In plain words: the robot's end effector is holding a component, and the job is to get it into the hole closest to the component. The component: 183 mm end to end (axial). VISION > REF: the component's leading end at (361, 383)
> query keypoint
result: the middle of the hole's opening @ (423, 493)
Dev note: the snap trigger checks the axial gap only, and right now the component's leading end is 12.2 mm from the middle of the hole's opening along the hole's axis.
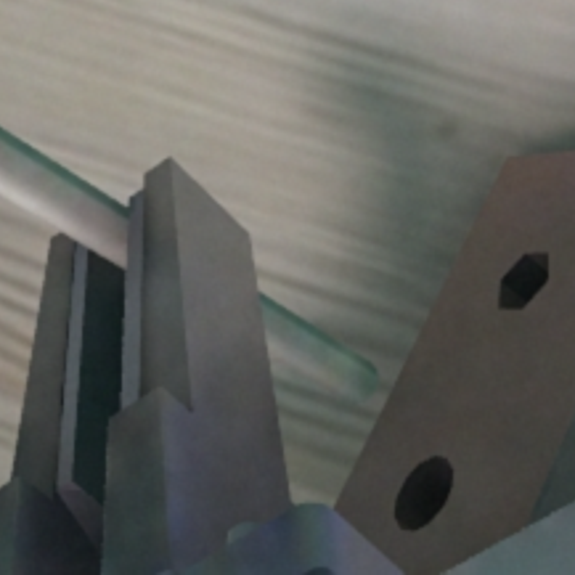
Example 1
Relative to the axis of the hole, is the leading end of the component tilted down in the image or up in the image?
Up
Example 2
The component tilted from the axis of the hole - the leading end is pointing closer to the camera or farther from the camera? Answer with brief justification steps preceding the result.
If it were straight, the component would be seen about 61° from end-on
It's seen about 38° from end-on
Its tail end leans 61 - 38 = 23° closer to the camera, so its leading end points farther from the camera
Final answer: Farther
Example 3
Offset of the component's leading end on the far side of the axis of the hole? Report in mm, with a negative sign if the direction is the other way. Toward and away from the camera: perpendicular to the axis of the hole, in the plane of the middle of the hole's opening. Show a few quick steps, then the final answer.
Leading end at (361, 383), hole at (423, 493)
Gap along the axis ≈ 12.2 mm
Pushed straight in, it lands at (423, 430)
Its miss has a component of 34.6 px farther from the camera
Scale that way ≈ 4.04 px/mm
Offset = 34.6 / 4.04 = 8.6 mm
Final answer: 8.6
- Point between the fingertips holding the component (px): (150, 241)
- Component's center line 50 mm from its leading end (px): (137, 245)
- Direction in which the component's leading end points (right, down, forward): [0.60, 0.50, 0.62]
